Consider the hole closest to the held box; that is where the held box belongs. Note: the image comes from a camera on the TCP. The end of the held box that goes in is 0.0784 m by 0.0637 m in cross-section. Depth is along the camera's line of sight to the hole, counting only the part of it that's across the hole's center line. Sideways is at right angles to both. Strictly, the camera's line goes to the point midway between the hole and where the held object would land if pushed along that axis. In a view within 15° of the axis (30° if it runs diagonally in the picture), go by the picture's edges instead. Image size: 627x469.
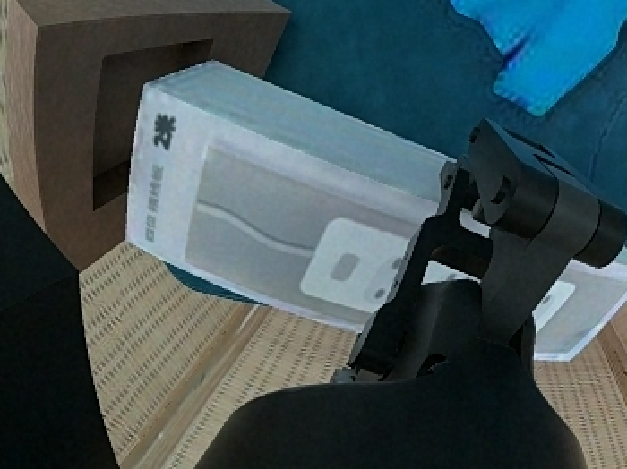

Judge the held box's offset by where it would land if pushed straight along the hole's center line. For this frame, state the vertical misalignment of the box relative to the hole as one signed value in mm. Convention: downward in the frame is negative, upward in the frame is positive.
-3 mm

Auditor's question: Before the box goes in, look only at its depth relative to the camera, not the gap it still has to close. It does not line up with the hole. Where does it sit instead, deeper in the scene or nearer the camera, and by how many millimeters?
Deeper in the scene, 5 mm

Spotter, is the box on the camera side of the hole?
No

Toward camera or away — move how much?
5 mm toward the camera.

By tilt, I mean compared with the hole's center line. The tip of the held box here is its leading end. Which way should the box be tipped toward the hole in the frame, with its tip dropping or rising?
rising

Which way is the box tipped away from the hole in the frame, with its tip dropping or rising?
dropping

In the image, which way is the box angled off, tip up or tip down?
Tip down

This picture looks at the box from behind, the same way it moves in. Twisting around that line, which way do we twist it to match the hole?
Counterclockwise.

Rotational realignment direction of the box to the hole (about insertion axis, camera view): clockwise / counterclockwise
counterclockwise

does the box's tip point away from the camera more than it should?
no

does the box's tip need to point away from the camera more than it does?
yes

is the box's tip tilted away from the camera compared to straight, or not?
no
